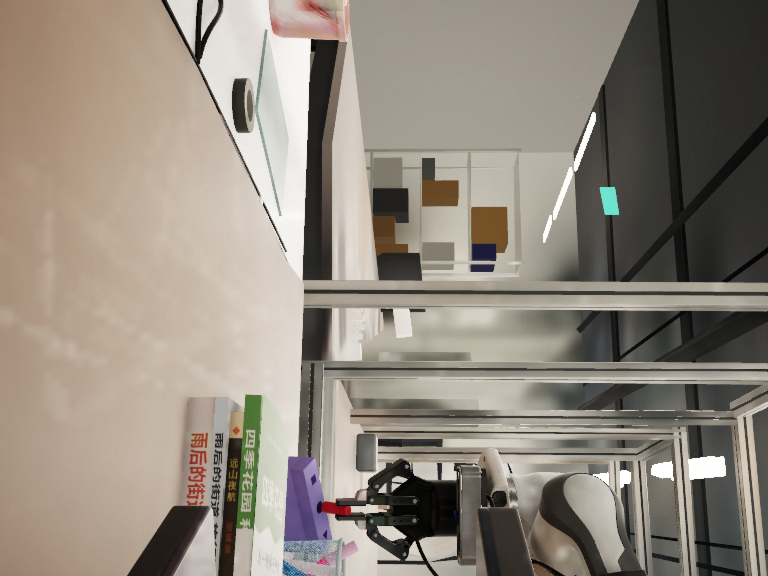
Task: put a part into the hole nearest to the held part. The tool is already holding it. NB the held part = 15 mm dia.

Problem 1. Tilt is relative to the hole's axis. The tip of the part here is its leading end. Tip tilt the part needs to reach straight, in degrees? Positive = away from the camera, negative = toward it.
-6°

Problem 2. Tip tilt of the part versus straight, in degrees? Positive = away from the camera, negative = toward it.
+6°
